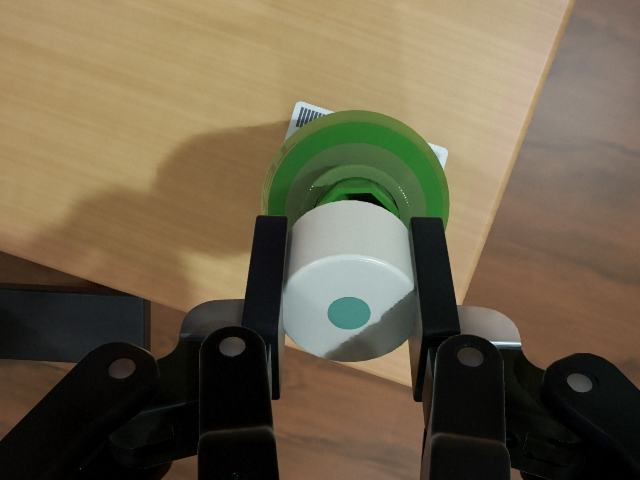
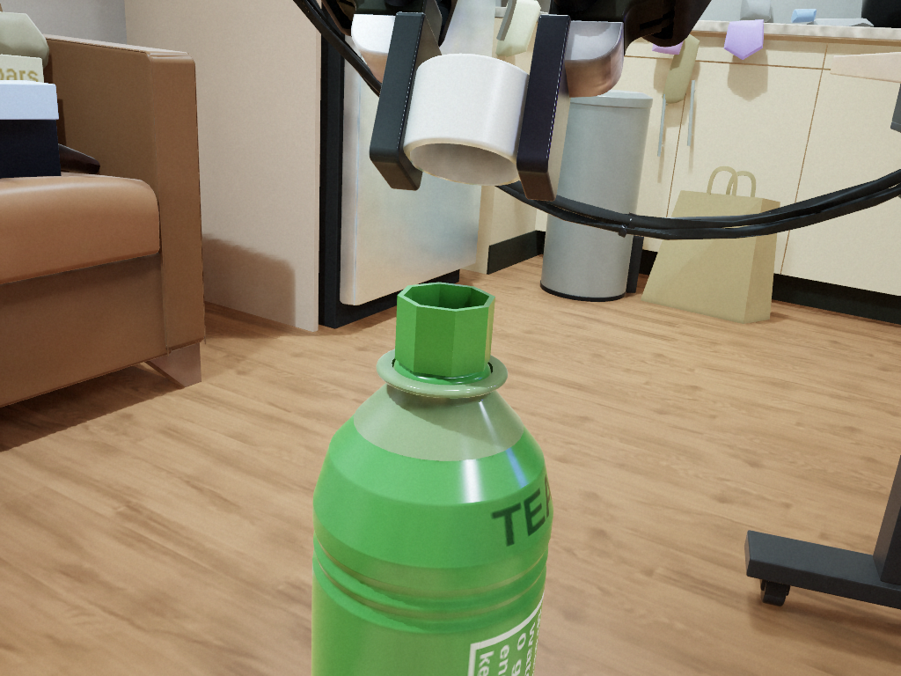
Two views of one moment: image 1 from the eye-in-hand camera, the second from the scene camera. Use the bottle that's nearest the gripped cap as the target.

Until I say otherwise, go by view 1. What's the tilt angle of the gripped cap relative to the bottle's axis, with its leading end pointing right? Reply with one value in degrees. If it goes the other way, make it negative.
0
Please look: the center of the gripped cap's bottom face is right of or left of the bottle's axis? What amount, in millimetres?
left, 2.0 mm
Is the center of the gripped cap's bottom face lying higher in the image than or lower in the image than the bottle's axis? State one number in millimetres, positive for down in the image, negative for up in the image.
0.4
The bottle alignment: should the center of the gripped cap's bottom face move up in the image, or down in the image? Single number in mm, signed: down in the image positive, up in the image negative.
-0.4
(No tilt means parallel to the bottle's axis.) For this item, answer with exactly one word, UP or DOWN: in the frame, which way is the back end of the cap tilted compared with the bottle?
DOWN
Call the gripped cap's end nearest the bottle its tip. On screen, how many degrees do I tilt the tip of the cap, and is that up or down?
27°, down
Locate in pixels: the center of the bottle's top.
[356, 230]
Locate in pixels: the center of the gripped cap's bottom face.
[348, 253]
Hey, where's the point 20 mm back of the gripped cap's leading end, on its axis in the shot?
[348, 311]
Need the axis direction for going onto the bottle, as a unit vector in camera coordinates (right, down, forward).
[0.04, -0.16, 0.99]
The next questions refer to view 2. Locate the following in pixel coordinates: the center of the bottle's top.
[446, 295]
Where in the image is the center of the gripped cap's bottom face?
[464, 164]
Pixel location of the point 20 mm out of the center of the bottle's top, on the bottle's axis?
[452, 216]
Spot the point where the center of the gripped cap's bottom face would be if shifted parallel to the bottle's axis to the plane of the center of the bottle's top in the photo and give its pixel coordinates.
[455, 296]
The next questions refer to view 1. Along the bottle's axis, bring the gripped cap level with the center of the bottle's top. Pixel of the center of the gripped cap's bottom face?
[348, 231]
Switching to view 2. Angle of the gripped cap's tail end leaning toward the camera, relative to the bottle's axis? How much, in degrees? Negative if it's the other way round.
-27
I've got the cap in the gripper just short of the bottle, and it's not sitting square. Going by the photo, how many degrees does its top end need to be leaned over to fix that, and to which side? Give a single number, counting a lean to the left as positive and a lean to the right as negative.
6°
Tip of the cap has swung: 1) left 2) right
1
